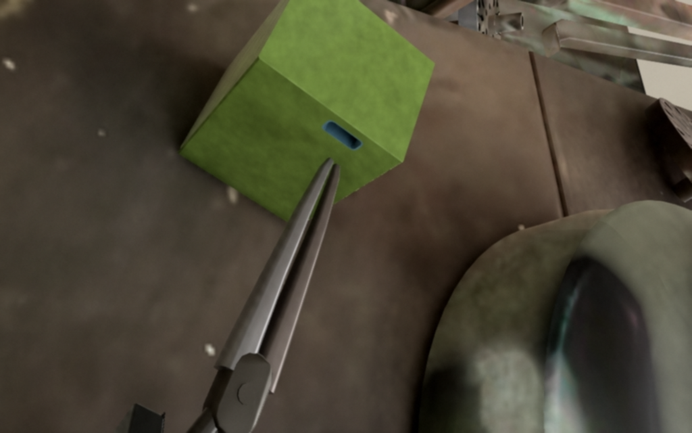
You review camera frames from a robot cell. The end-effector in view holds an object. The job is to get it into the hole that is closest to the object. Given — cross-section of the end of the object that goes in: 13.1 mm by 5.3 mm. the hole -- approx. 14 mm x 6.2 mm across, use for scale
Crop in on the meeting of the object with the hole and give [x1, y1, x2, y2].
[250, 100, 430, 280]
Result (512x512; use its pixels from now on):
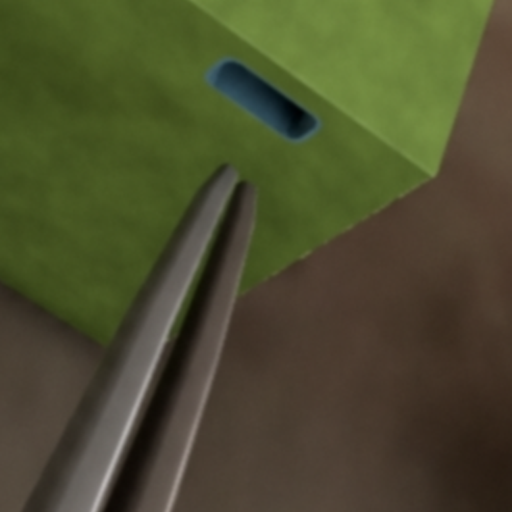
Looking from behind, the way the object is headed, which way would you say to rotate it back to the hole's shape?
Counterclockwise.
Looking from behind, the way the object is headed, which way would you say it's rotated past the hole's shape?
Clockwise.
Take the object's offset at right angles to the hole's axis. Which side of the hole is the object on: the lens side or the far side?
the far side
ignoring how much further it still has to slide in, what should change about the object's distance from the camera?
make it closer
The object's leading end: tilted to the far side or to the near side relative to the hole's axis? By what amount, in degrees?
2 degrees to the near side
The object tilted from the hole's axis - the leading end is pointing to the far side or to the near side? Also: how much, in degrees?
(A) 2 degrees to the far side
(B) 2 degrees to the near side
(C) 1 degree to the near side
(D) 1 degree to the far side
B
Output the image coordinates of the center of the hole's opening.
x=263, y=100
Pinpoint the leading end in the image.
x=237, y=177
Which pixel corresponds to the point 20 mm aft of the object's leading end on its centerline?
x=185, y=306
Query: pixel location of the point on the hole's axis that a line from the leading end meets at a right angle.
x=247, y=139
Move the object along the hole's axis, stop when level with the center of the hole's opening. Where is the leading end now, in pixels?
x=252, y=139
